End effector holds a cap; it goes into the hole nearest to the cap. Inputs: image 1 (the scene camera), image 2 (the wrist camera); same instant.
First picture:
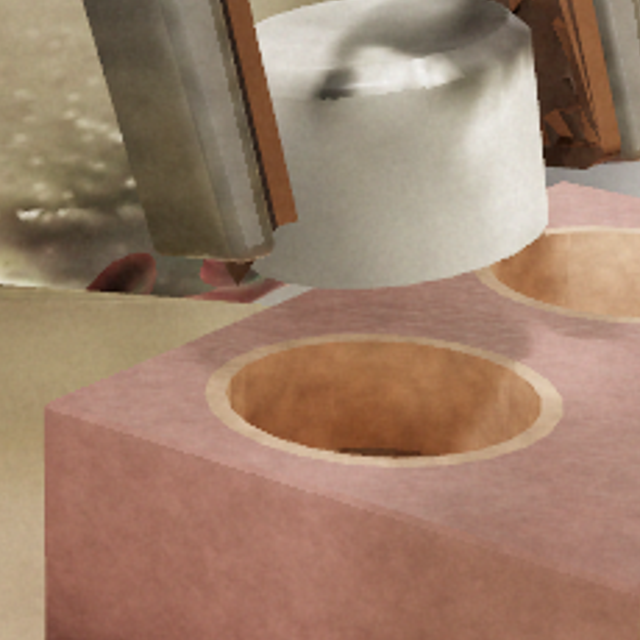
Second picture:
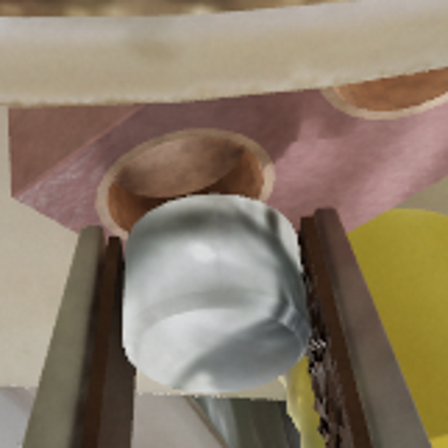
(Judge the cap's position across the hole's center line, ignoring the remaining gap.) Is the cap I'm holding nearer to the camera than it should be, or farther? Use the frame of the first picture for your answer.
It's farther than it should be.

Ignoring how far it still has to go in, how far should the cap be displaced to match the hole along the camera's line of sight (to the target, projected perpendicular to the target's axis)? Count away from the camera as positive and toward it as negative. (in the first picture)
-3 mm

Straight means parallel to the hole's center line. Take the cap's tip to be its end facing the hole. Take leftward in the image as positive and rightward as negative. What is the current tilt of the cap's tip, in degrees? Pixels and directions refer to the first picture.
-9°

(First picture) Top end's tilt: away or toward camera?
toward

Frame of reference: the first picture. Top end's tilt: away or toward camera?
toward

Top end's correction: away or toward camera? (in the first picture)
away
